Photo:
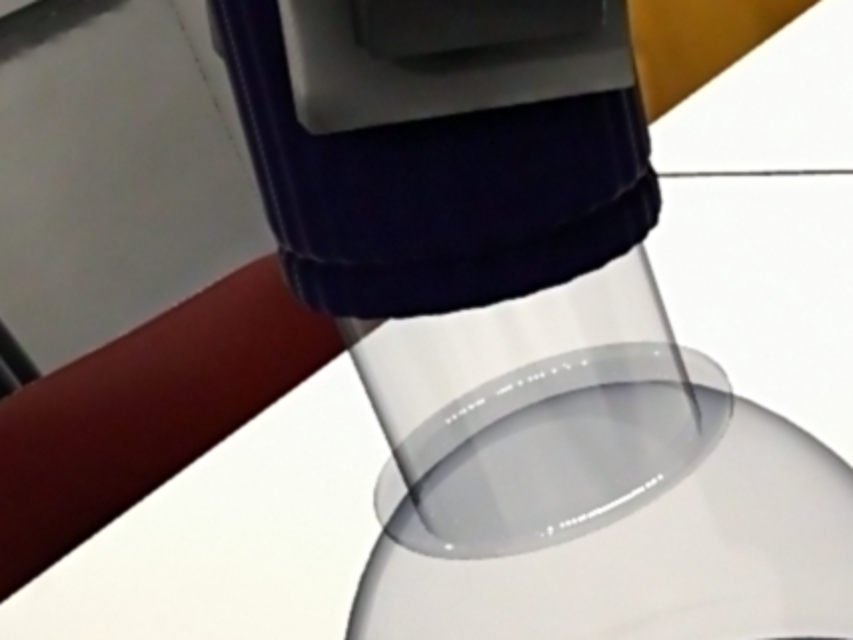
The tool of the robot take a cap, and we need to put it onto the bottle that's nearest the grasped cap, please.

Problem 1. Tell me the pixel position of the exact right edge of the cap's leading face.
[661, 205]
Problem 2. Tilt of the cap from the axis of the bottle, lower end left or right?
left
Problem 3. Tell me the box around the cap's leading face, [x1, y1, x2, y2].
[288, 184, 664, 325]
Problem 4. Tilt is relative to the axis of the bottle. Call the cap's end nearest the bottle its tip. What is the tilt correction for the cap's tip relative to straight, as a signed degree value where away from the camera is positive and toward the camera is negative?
+1.7°
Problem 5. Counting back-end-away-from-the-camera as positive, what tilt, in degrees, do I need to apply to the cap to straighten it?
-1.7 degrees
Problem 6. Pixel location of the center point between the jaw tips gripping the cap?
[402, 71]
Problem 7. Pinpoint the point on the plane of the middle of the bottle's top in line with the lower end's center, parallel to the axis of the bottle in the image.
[548, 431]
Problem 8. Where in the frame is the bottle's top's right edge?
[725, 366]
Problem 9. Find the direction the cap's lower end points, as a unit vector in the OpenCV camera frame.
[0.17, 0.91, 0.38]
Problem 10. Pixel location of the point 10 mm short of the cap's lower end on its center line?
[449, 126]
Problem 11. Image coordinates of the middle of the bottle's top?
[549, 434]
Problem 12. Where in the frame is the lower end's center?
[478, 248]
